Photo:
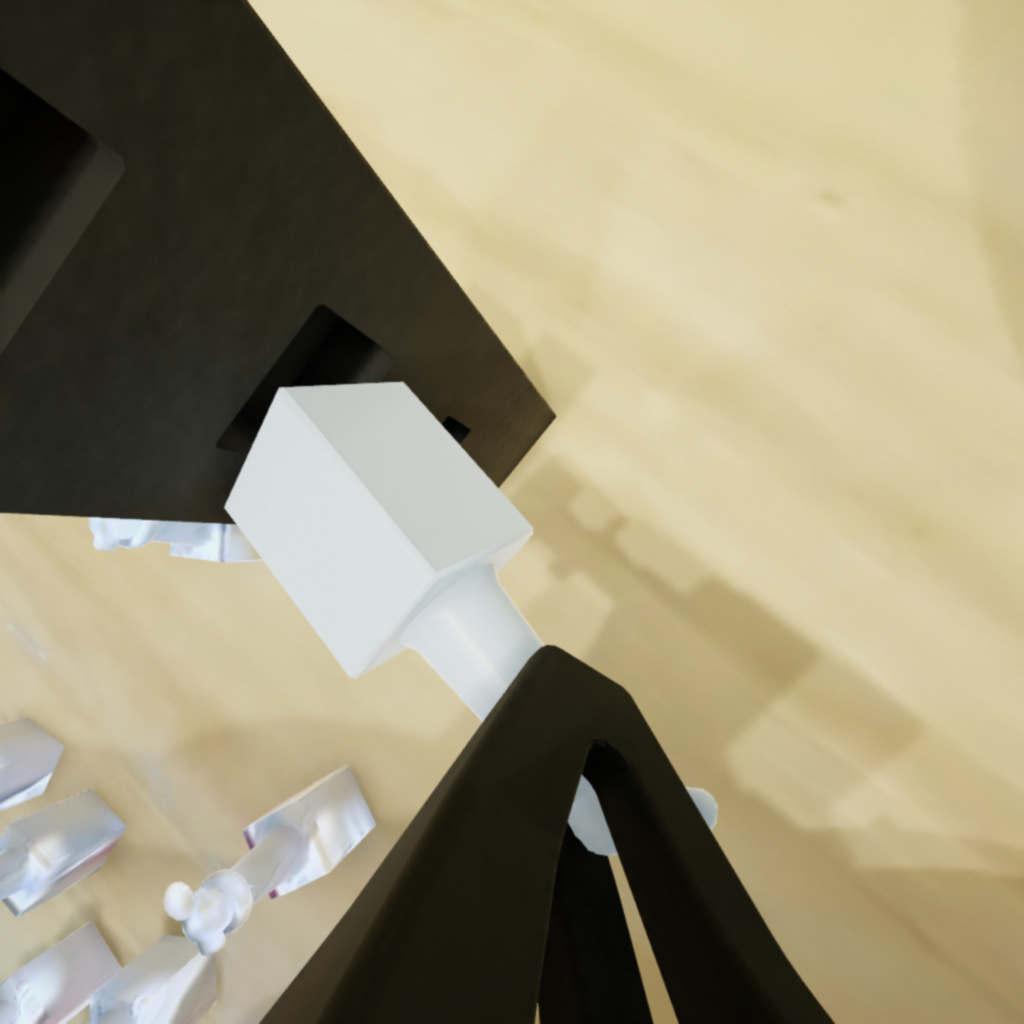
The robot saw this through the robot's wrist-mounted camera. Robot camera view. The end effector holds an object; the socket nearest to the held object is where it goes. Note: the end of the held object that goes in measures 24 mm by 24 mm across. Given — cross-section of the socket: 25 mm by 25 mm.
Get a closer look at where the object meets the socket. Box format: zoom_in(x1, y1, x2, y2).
zoom_in(40, 140, 630, 730)
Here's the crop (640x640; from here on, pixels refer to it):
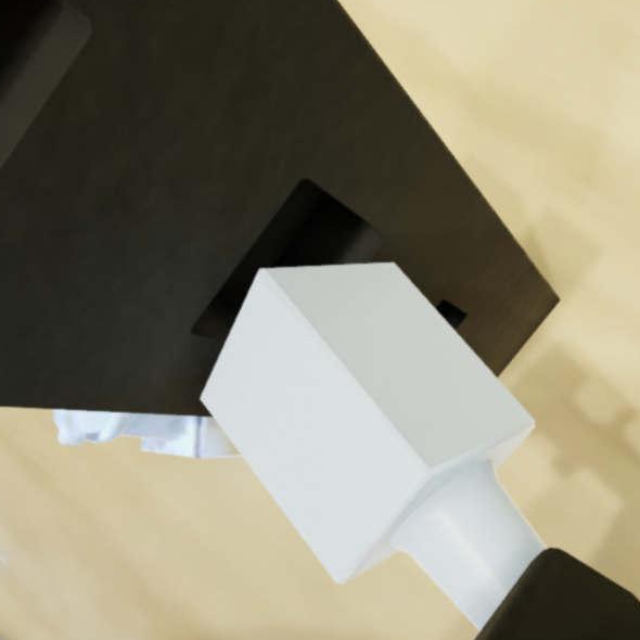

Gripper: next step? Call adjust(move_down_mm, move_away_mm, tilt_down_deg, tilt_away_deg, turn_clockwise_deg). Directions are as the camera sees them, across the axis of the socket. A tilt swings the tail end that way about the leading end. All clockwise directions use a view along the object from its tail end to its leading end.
adjust(-5.0, -0.1, -8, 0, 24)

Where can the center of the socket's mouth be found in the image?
[299, 279]

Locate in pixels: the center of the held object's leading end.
[298, 325]

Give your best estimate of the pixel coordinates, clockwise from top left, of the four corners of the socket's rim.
[303, 175], [387, 236], [295, 357], [187, 333]

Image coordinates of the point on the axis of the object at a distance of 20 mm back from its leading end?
[383, 429]

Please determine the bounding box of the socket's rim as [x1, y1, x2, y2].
[187, 175, 387, 357]

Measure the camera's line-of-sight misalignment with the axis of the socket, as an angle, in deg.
57

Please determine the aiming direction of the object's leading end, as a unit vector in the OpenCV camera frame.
[-0.65, -0.73, 0.23]

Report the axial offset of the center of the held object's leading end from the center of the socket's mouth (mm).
5.0

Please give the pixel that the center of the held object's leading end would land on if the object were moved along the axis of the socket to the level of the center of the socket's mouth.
[275, 304]
